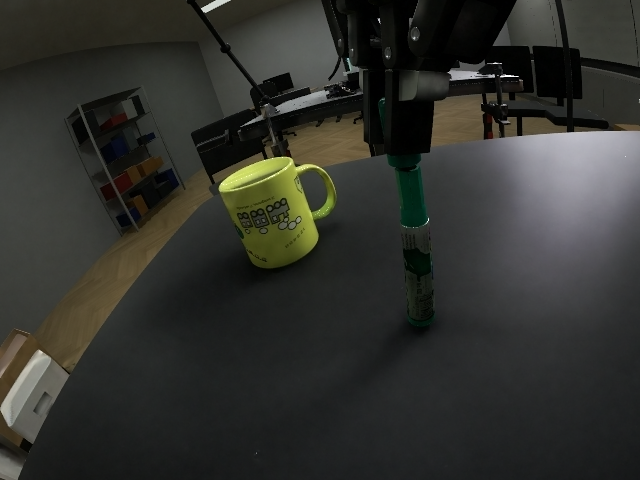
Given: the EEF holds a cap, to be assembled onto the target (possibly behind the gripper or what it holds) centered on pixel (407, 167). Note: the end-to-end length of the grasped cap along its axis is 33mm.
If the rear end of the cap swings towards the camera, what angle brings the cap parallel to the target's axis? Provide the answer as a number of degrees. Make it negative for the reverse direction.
-5
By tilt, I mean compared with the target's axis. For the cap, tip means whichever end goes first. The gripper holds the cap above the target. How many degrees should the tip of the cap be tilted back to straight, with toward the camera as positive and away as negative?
+5°
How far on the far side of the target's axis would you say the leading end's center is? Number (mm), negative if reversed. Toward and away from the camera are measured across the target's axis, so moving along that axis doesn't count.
1.4
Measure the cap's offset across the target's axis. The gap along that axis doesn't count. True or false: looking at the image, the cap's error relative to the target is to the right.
False
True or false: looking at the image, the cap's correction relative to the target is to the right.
True
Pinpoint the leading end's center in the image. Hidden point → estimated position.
(404, 160)
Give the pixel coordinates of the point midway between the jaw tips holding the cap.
(393, 146)
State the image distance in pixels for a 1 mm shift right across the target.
2.0
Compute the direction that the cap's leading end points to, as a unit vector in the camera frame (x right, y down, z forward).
[0.29, 0.75, 0.59]
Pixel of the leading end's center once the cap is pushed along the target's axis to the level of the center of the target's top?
(405, 166)
